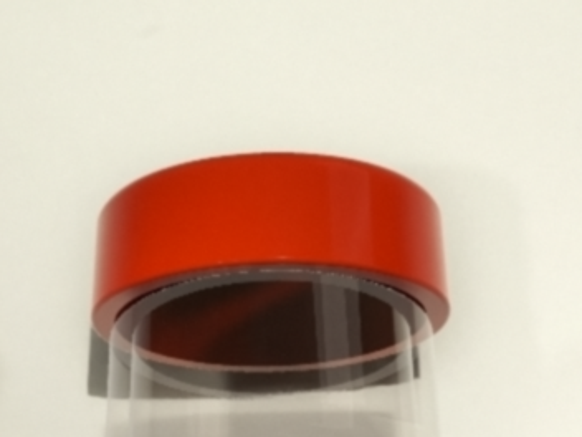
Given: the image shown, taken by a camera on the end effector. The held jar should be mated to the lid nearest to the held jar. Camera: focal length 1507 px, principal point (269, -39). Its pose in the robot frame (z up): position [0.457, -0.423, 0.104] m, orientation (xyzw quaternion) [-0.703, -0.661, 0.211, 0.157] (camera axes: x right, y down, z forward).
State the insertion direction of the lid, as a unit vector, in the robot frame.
[-1.00, 0.02, 0.00]

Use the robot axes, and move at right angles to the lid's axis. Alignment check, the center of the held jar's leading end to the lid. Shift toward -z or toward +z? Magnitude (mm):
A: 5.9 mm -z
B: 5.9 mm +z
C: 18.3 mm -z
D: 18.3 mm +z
A

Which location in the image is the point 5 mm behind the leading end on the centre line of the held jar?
(271, 379)

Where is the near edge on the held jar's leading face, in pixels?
(269, 268)

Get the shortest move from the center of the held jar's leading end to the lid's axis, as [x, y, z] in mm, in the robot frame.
[0.0, -0.5, -5.9]

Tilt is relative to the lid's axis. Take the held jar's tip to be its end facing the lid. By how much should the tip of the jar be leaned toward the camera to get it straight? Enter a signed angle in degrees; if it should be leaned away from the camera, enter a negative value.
7°

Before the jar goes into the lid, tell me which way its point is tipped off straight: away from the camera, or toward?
Away

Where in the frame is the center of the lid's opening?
(270, 321)

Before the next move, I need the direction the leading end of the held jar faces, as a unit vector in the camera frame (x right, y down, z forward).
[-0.02, -0.80, 0.60]

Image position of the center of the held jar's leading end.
(271, 338)

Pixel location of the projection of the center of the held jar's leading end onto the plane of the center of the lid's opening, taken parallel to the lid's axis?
(270, 306)

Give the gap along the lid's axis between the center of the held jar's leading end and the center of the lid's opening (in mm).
3.9

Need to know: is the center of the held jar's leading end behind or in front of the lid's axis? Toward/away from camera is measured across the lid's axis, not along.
in front
